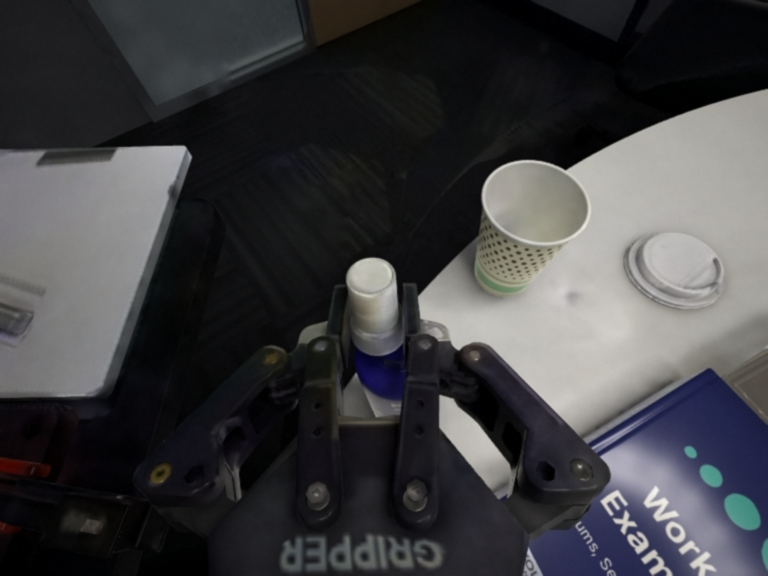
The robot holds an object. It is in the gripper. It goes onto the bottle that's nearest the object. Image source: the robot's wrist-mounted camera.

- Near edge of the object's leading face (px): x=381, y=356
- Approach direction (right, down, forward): [0.05, 0.48, 0.87]
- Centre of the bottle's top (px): x=395, y=343
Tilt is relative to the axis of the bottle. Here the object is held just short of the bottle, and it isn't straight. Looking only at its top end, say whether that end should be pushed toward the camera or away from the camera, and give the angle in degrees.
Toward the camera, 8°
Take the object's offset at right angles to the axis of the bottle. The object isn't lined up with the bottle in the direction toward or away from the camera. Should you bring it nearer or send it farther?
Nearer
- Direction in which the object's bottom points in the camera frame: [0.06, 0.60, 0.80]
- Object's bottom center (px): x=378, y=331
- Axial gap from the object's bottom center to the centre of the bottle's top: 8.8 mm
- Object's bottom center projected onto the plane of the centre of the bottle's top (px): x=379, y=337
